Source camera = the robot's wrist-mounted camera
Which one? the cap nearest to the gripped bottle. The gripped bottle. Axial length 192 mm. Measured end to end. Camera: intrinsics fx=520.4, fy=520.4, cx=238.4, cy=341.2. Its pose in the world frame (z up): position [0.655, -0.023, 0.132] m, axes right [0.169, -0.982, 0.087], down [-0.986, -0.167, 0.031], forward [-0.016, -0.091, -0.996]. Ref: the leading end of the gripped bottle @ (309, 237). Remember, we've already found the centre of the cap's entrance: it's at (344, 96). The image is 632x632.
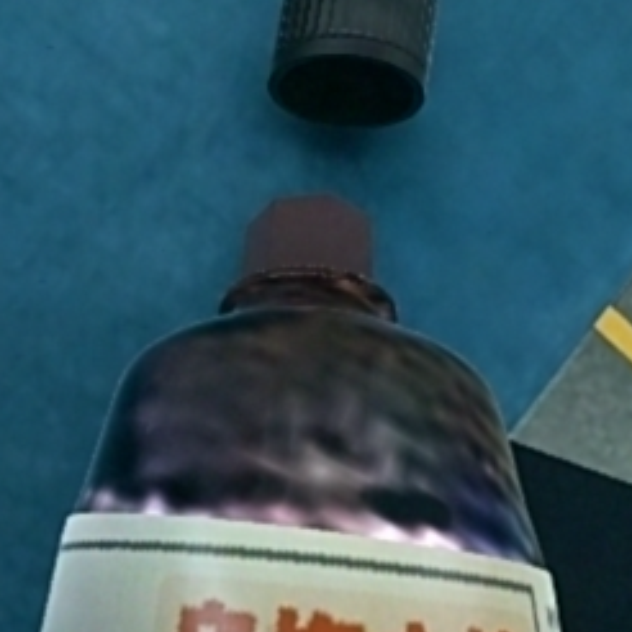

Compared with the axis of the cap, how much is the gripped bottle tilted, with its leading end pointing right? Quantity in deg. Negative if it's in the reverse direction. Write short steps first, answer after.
Leading end at (309, 237)
50 mm back along its center line: (299, 499)
If it were straight, that would be at (271, 490)
The difference has a component of 27.3 px right
At about 5.82 px/mm, that's 27.3 / 5.82 = 4.7 mm
Its back end leans asin(4.7 / 50) = 5° that way, so its leading end points left
Answer: -5
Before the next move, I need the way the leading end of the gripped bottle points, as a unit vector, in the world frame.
[0.88, 0.01, -0.47]
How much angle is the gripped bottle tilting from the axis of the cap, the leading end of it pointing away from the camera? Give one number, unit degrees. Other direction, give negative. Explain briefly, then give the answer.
If it were straight, the gripped bottle would be seen about 78° from end-on
It's seen about 51° from end-on
Its back end leans 78 - 51 = 27° closer to the camera, so its leading end points farther from the camera
Answer: +27
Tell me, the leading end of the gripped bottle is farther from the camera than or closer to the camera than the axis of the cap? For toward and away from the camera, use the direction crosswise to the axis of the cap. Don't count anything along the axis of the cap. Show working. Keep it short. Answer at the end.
Leading end at (309, 237), cap at (344, 96)
Gap along the axis ≈ 29.1 mm
Pushed straight in, it lands at (332, 90)
Its miss has a component of 4.5 px closer to the camera
Scale that way ≈ 2.53 px/mm
Offset = 4.5 / 2.53 = 1.8 mm
Answer: closer
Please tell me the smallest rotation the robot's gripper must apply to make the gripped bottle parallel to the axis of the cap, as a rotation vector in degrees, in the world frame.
[0, -27, 0]
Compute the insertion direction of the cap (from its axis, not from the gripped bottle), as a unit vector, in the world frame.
[1.00, 0.02, -0.02]
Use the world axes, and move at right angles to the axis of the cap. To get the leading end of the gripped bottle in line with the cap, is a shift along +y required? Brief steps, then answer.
Move right ≈ 2.6 mm, along [0.02, -0.98, 0.21]
Move farther from the camera ≈ 1.8 mm, along [-0.02, -0.21, -0.98]
y: 2.6 × -0.98 + 1.8 × -0.21 = -2.9 mm
Answer: no
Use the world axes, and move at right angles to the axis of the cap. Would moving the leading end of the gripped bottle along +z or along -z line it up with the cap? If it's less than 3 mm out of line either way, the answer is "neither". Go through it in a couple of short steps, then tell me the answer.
Move right ≈ 2.6 mm, along [0.02, -0.98, 0.21]
Move farther from the camera ≈ 1.8 mm, along [-0.02, -0.21, -0.98]
z: 2.6 × 0.21 + 1.8 × -0.98 = -1.2 mm
Answer: neither
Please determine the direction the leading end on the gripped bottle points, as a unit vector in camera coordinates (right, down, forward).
[0.09, -0.88, 0.46]
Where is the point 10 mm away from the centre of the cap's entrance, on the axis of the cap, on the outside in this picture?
(337, 146)
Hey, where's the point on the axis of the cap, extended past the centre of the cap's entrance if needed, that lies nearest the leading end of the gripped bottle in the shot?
(322, 241)
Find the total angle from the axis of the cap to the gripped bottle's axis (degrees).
27 degrees
